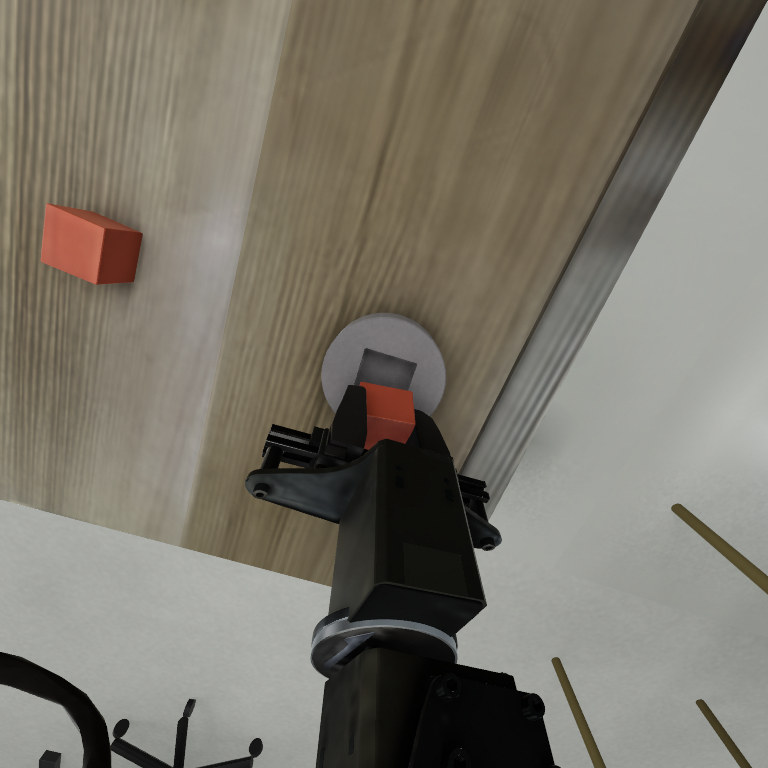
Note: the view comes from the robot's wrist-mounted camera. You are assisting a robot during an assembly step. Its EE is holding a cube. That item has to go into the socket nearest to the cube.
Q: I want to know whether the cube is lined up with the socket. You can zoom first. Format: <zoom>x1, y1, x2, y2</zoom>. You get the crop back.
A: <zoom>270, 310, 460, 500</zoom>
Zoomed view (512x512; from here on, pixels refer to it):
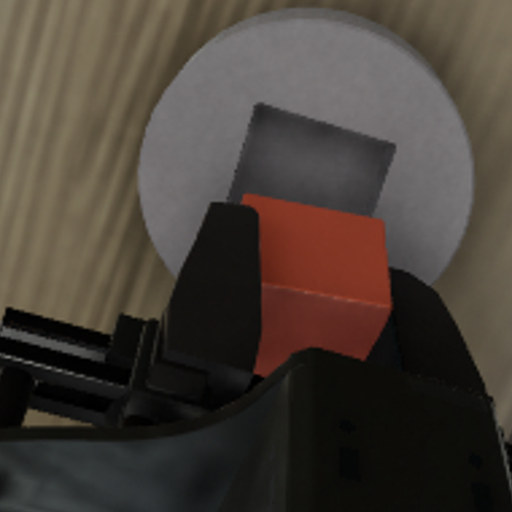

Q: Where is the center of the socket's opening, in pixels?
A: [305, 189]

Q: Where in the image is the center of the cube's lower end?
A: [299, 259]

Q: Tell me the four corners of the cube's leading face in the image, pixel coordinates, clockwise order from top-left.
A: [243, 190], [385, 218], [350, 322], [219, 298]

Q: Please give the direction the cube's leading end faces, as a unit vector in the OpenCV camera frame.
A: [0.02, -0.56, 0.83]

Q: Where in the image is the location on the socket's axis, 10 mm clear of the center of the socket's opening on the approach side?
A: [304, 204]

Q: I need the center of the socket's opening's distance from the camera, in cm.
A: 20.0 cm

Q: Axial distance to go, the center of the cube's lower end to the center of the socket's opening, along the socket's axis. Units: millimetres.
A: 9.9 mm

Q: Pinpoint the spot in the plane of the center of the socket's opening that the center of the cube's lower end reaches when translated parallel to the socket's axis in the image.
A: [301, 242]

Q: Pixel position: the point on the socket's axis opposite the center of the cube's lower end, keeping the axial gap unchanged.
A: [304, 204]

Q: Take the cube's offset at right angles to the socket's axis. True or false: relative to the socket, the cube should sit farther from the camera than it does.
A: False

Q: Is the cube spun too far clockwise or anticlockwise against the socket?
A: anticlockwise

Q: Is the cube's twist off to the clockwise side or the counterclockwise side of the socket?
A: counterclockwise

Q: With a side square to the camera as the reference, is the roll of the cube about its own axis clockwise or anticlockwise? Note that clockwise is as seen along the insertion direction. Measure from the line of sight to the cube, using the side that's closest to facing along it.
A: Clockwise

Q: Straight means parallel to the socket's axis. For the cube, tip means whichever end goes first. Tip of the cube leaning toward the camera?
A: Yes

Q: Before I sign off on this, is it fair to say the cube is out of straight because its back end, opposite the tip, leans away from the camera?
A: Yes

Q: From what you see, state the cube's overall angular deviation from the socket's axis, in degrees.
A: 15°
